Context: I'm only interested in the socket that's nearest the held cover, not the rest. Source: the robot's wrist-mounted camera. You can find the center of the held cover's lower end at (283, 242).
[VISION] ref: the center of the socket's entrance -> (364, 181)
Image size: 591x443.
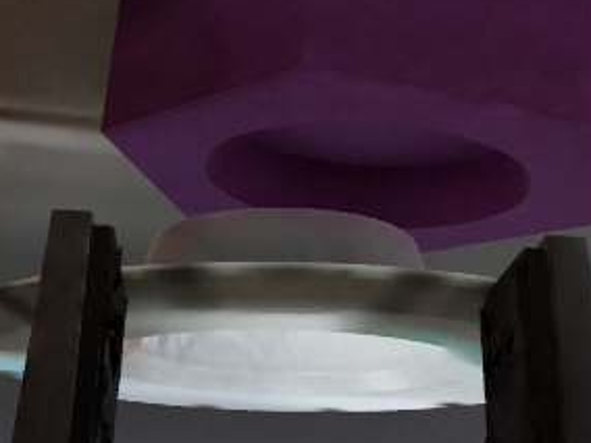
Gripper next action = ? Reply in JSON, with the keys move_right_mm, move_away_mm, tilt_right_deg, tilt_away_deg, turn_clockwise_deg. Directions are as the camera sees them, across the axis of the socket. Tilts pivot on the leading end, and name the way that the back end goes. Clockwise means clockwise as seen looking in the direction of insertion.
{"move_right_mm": 12.0, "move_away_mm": -1.2, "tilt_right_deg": -4, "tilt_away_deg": -1, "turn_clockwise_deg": 0}
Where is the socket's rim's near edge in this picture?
(374, 121)
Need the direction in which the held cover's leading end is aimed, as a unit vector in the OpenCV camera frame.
[0.03, -0.91, 0.41]
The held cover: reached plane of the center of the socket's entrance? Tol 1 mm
No
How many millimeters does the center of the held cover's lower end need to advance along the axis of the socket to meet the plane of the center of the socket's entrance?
10.6 mm
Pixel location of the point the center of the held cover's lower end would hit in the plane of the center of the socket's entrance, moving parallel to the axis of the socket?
(288, 177)
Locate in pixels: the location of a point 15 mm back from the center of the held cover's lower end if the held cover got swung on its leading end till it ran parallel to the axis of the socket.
(276, 339)
